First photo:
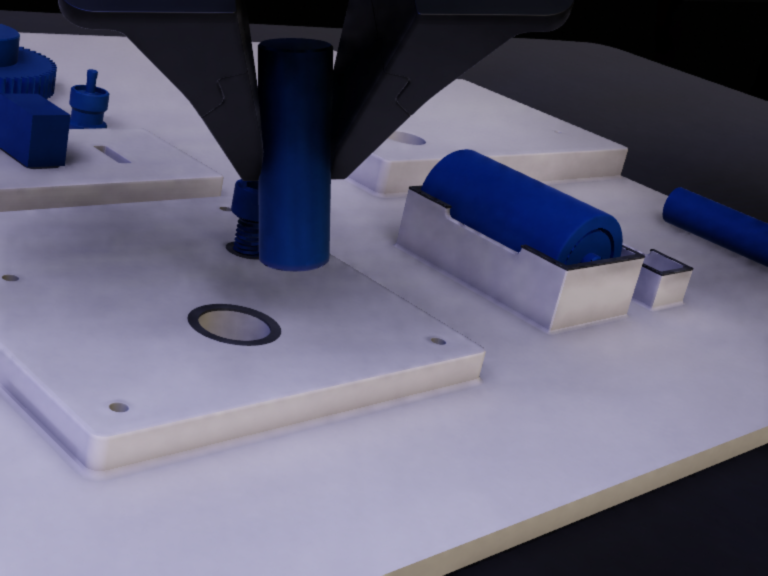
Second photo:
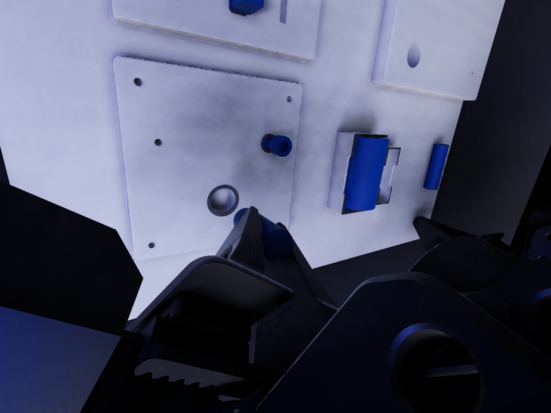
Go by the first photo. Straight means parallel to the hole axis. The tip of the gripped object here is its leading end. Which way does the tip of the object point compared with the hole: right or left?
Right
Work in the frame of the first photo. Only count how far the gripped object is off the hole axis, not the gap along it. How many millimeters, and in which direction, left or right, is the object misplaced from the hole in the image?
11 mm, right
